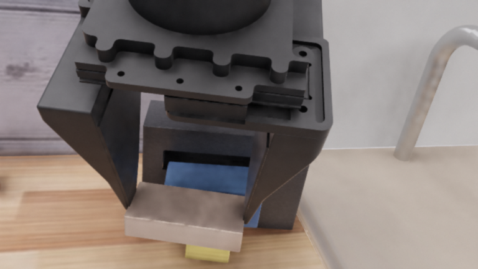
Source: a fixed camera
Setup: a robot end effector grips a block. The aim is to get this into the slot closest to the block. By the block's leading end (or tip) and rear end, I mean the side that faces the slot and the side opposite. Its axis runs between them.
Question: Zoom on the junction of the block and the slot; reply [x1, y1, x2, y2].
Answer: [80, 49, 300, 269]
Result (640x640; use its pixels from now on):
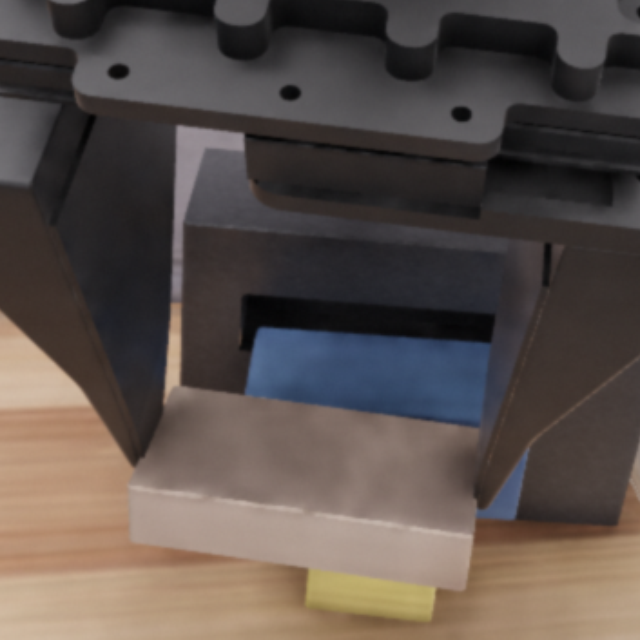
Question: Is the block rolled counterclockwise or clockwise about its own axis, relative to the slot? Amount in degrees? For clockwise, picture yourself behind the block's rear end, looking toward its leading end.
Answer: counterclockwise, 1°
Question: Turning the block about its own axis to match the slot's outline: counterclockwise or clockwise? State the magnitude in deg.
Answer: clockwise, 1°
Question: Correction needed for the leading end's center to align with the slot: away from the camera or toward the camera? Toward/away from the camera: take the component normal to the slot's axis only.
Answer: away
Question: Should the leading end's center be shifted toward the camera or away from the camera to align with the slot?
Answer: away
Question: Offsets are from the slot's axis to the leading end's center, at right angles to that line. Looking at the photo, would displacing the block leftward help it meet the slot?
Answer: No
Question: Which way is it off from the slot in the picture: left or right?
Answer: Left
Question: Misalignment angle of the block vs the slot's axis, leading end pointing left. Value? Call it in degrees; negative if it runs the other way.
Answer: -7
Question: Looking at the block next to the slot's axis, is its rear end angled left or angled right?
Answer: left
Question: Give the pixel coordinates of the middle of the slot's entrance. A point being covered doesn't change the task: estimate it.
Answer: (379, 333)
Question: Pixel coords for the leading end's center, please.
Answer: (326, 432)
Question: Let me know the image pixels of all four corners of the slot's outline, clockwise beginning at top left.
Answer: (242, 293), (521, 316), (510, 372), (239, 350)
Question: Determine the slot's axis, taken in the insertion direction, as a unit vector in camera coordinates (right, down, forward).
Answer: [-0.05, -0.51, 0.86]
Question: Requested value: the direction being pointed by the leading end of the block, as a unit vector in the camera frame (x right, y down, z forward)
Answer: [0.08, -0.52, 0.85]
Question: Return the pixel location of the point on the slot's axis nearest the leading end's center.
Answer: (378, 447)
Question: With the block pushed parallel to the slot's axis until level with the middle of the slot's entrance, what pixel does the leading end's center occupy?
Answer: (334, 320)
